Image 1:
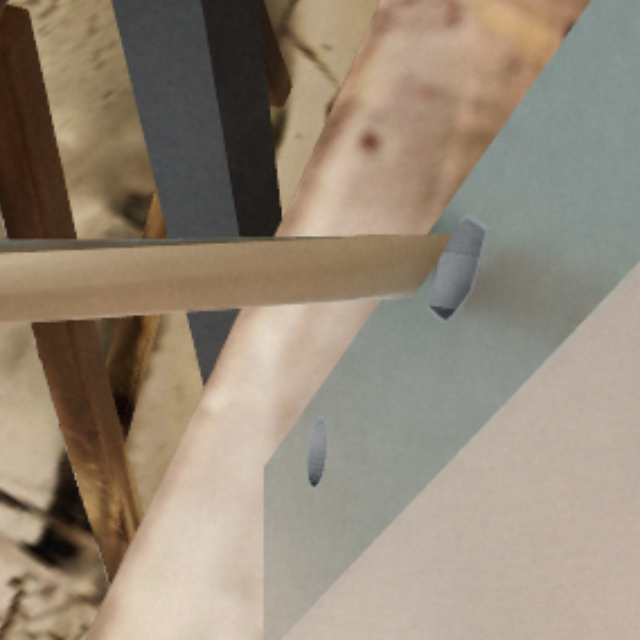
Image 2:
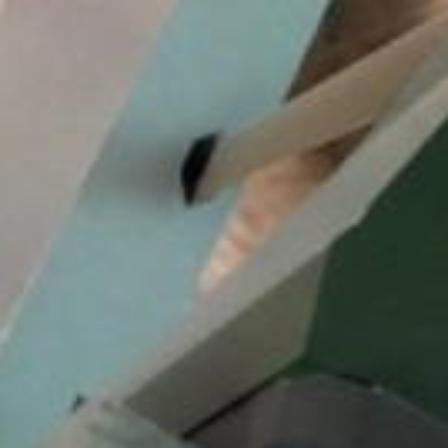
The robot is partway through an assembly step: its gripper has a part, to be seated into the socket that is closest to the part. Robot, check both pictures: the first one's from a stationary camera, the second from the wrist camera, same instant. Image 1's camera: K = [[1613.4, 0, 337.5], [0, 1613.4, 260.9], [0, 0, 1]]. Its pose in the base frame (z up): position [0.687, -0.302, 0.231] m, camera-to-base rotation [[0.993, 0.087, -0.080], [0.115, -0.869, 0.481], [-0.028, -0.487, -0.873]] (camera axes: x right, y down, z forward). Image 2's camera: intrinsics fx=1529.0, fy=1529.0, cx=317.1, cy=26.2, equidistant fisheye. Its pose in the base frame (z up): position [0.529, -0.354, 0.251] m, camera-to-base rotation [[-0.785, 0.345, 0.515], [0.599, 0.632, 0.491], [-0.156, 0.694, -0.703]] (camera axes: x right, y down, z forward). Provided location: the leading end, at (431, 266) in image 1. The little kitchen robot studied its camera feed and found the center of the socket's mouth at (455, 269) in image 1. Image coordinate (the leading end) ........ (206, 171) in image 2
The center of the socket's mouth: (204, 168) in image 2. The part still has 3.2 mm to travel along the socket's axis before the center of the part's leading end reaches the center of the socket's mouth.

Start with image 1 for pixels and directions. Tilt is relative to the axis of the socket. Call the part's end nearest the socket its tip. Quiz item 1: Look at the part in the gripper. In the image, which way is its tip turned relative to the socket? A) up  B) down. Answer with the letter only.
A
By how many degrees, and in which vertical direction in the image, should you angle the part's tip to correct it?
9° down
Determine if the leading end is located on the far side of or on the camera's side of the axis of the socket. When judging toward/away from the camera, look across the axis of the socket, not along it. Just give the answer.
Camera's side
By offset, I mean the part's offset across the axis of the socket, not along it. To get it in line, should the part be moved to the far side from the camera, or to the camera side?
To the far side from the camera, 2 mm.
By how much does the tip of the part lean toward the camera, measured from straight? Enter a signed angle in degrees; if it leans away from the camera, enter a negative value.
-3°
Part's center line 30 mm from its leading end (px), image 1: (129, 278)
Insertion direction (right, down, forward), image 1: [0.95, 0.13, 0.27]
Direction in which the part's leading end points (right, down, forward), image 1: [0.95, -0.03, 0.31]
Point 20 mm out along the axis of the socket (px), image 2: (273, 156)
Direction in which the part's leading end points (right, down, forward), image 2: [-0.50, 0.30, 0.81]
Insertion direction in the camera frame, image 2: [-0.61, 0.17, 0.77]
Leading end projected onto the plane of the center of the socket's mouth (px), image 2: (196, 173)
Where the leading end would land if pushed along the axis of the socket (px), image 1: (462, 271)
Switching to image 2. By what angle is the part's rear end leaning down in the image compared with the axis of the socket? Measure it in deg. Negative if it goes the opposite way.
-8
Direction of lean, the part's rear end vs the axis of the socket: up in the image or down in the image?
Up
